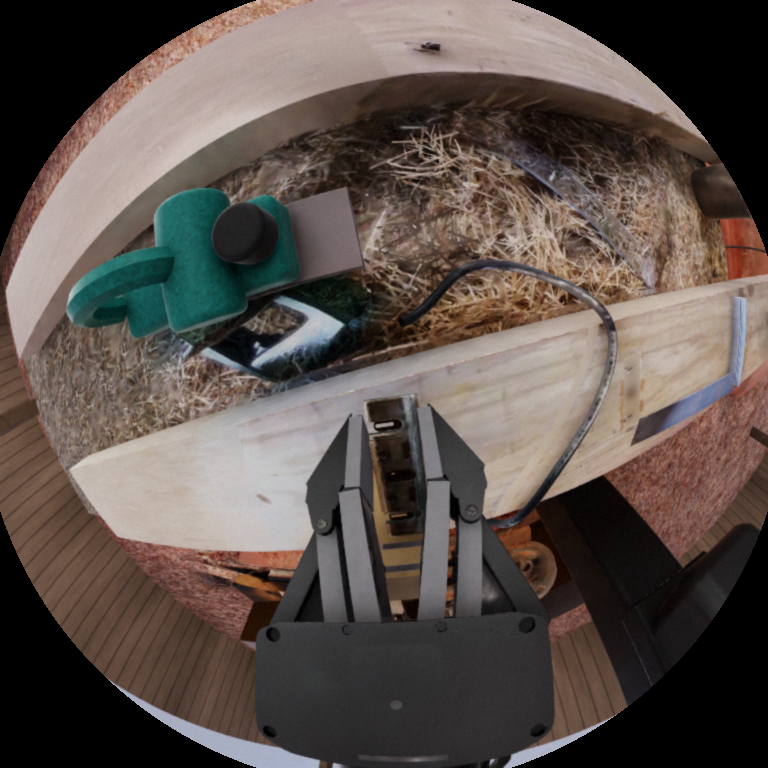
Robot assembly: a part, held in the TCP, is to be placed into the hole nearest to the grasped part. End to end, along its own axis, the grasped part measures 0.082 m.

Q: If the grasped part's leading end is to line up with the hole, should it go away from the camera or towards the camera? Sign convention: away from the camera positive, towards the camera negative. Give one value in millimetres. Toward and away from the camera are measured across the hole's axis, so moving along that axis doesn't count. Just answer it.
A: -0.5
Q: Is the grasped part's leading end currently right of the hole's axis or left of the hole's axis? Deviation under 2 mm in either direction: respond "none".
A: right
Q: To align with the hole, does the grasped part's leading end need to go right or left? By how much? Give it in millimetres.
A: left, 3.9 mm
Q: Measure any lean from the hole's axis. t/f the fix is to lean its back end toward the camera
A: true
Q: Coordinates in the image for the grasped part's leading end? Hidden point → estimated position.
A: x=411, y=533
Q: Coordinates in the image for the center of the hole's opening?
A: x=406, y=544
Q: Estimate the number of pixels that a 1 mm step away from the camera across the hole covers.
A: 1.2
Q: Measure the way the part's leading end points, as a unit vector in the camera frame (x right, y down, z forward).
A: [0.15, 0.98, 0.13]
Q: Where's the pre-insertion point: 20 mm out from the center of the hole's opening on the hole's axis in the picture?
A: x=402, y=523
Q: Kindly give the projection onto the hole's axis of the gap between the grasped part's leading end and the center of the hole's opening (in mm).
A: 8.8 mm
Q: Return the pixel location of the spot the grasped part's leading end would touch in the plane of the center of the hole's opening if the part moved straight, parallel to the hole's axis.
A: x=412, y=543
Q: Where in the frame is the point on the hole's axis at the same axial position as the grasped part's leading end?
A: x=404, y=535
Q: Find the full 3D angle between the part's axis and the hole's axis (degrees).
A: 10.0 degrees
